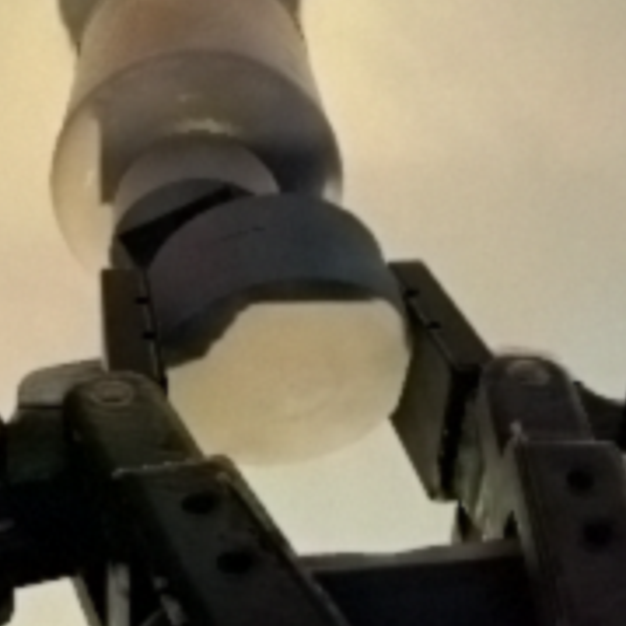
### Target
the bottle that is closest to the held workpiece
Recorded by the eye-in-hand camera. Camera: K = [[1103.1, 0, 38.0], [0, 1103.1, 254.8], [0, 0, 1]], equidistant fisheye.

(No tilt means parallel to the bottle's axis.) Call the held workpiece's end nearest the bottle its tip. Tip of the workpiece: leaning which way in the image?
Left
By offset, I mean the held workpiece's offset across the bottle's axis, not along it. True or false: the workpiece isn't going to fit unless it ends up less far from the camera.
False
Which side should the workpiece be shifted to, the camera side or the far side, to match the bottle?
The far side, 4.5 mm.
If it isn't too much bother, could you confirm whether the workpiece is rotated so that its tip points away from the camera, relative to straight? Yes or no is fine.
No
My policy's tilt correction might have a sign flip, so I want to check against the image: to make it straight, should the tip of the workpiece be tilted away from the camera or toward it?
The tip should be tilted away from the camera.
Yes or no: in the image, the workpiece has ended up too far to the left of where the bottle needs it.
No
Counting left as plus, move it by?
10.4 mm
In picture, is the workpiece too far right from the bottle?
Yes
